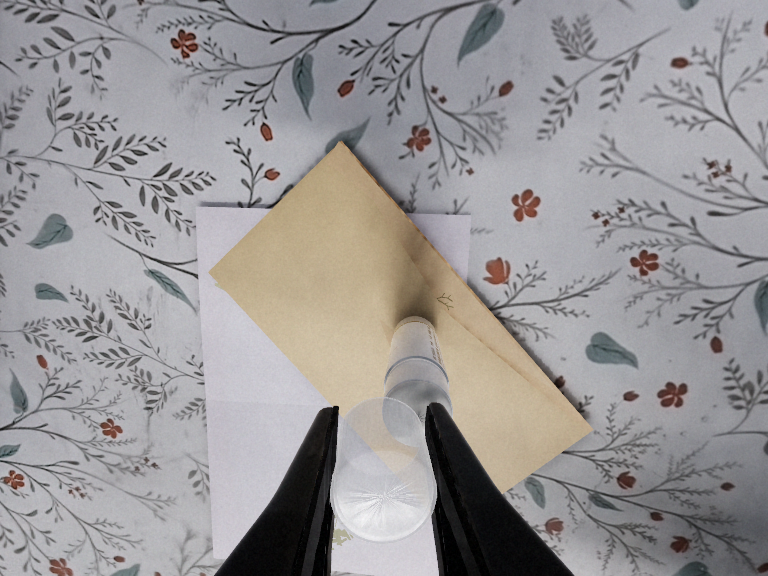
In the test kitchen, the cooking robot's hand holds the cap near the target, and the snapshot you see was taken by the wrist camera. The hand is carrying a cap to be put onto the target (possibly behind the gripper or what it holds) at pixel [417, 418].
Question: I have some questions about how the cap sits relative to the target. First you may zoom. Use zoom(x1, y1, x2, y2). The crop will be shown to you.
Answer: zoom(250, 310, 480, 540)
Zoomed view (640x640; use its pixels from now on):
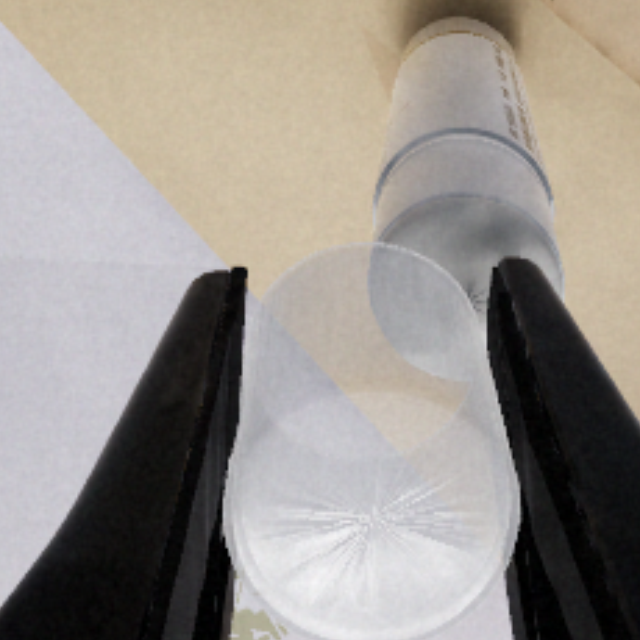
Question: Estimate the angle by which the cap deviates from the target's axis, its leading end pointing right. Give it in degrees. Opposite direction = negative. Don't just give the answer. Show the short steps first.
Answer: Leading end at (364,354)
20 mm back along its center line: (370,480)
If it were straight, that would be at (345,482)
The difference has a component of 25.6 px right
At about 11.25 px/mm, that's 25.6 / 11.25 = 2.3 mm
Its rear end leans asin(2.3 / 20) = 7° that way, so its leading end points left
So: -7
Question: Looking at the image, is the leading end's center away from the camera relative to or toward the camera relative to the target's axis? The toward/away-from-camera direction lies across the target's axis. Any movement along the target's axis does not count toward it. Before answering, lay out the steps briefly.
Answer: Leading end at (364,354), target at (466,303)
Gap along the axis ≈ 6.8 mm
Pushed straight on, it lands at (369,320)
Its miss has a component of 26.0 px away from the camera
Scale that way ≈ 8.06 px/mm
Offset = 26.0 / 8.06 = 3.2 mm
So: Away
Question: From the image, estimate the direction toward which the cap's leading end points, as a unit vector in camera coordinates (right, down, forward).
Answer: [-0.04, -0.13, 0.99]
